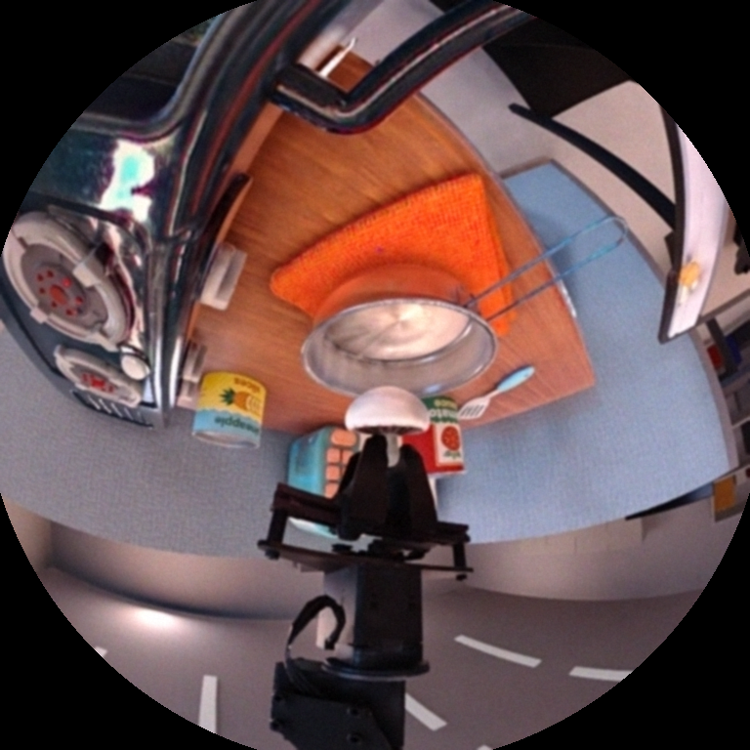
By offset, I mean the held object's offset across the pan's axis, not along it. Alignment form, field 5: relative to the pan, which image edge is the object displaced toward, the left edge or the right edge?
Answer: Left edge
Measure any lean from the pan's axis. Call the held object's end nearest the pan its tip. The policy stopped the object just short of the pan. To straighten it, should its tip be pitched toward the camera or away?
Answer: Its tip should be pitched away from the camera.
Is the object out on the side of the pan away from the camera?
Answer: Yes
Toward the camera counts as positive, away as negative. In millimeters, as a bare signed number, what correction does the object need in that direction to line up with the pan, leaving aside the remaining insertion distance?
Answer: 16.2
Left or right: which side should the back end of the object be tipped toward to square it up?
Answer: Right
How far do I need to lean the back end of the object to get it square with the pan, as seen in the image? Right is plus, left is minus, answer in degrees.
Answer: 3.0°
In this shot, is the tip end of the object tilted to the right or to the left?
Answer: It's tilted to the right.
